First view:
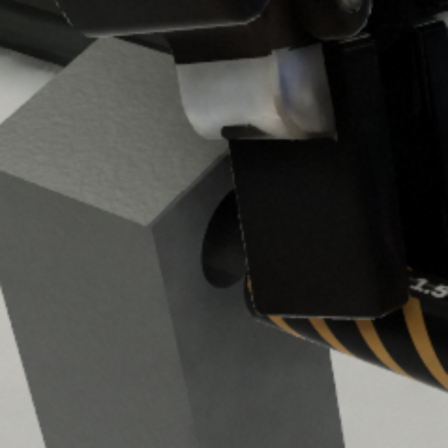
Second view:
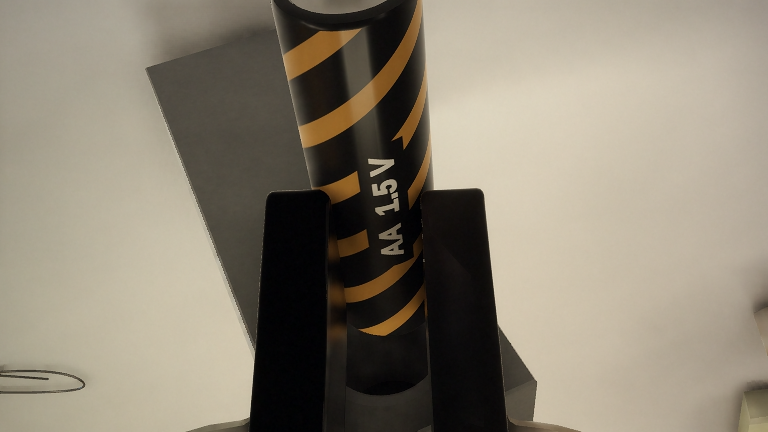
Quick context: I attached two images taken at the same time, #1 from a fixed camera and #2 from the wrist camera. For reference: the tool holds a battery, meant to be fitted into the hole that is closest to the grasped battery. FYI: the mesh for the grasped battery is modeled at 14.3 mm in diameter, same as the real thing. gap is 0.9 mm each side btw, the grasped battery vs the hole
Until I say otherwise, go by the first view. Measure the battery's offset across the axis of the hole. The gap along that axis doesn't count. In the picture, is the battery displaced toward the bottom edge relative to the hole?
Yes
